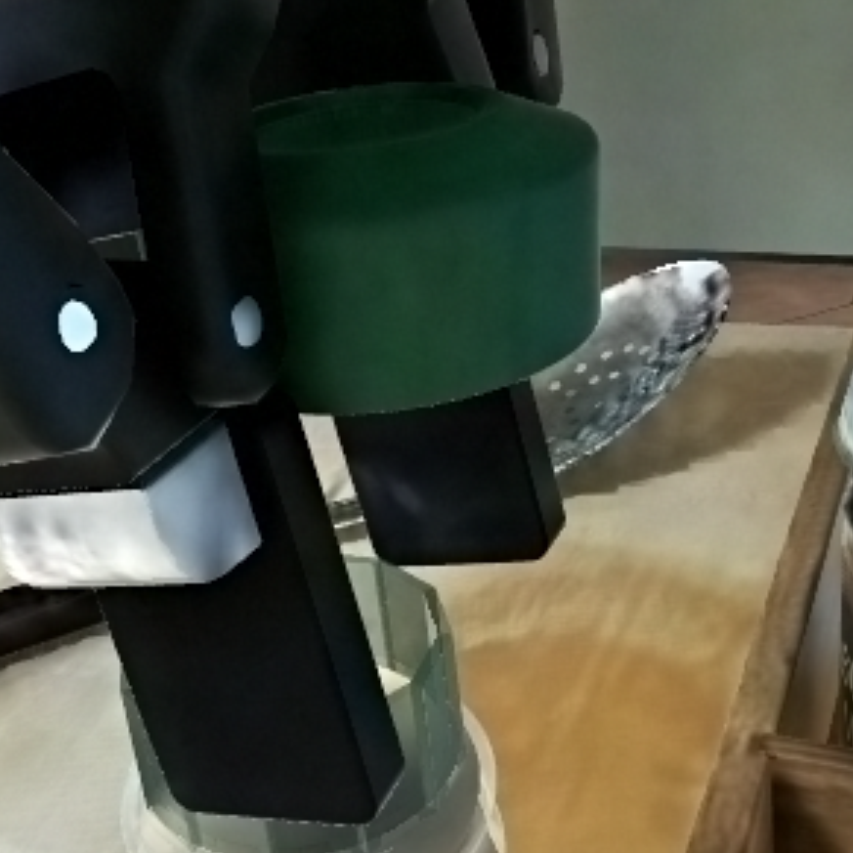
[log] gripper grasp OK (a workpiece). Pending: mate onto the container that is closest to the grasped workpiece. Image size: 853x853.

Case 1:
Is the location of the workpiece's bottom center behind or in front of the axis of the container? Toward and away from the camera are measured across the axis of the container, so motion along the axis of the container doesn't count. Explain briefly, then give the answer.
Bottom at (378, 325), container at (282, 637)
Gap along the axis ≈ 33.5 mm
Pushed straight on, it lands at (418, 634)
Its miss has a component of 16.1 px toward the viewer
Scale that way ≈ 5.47 px/mm
Offset = 16.1 / 5.47 = 2.9 mm
Answer: In front
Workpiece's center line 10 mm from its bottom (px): (366, 221)
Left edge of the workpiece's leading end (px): (163, 354)
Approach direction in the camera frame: [0.15, 0.92, 0.37]
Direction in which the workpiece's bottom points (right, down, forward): [0.14, 0.92, 0.37]
